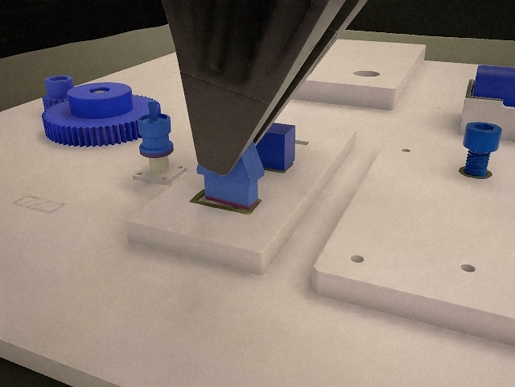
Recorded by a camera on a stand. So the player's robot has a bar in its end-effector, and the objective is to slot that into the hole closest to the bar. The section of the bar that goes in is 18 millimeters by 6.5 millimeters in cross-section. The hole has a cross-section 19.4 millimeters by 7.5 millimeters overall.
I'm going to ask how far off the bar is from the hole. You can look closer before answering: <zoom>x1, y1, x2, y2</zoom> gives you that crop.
<zoom>150, 120, 280, 250</zoom>
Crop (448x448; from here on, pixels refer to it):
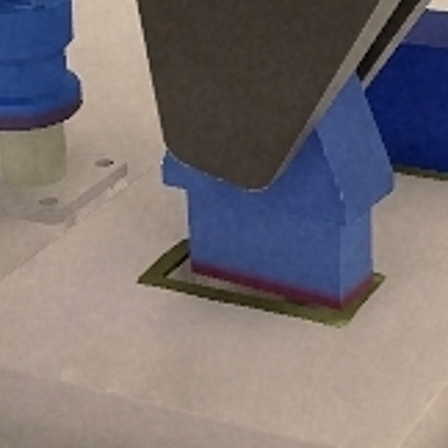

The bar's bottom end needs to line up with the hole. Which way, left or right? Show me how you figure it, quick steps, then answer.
Bottom at x=281, y=278, hole at x=259, y=278
Gap along the axis ≈ 0.5 mm
Pushed straight in, it lands at x=281, y=282
Its miss has a component of 22.2 px right
Scale that way ≈ 9.77 px/mm
Offset = 22.2 / 9.77 = 2.3 mm
So: Left

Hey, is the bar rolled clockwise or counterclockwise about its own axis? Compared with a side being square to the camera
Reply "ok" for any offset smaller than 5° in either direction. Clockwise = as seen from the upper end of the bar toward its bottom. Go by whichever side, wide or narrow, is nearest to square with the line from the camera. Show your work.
Across its bottom, its midline runs from x=208, y=260 to x=357, y=297
Square to the camera, that would run from x=192, y=282 to x=369, y=274
So it's rolled about 33° clockwise
So: Clockwise

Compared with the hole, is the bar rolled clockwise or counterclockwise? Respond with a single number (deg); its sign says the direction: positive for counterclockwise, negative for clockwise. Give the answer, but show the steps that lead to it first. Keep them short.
Across its bottom, its midline runs from x=208, y=260 to x=357, y=297
Matched to the hole, that would run from x=203, y=263 to x=361, y=293
So it's rolled about 5° clockwise
So: -5

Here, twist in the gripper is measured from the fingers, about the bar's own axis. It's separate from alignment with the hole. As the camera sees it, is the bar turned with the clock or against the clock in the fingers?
with

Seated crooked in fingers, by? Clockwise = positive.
+6°

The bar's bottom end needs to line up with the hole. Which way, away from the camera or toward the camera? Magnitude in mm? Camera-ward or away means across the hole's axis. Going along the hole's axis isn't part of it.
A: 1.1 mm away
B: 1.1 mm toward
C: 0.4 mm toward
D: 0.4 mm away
A

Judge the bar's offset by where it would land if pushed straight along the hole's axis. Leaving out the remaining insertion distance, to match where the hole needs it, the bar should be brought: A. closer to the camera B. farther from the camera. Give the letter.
B
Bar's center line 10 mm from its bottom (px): x=277, y=188
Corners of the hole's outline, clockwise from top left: x=158, y=276, x=194, y=246, x=360, y=279, x=329, y=312
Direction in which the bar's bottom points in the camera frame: [0.02, 0.90, 0.44]
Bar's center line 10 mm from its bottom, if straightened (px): x=278, y=189
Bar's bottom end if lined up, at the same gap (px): x=258, y=274
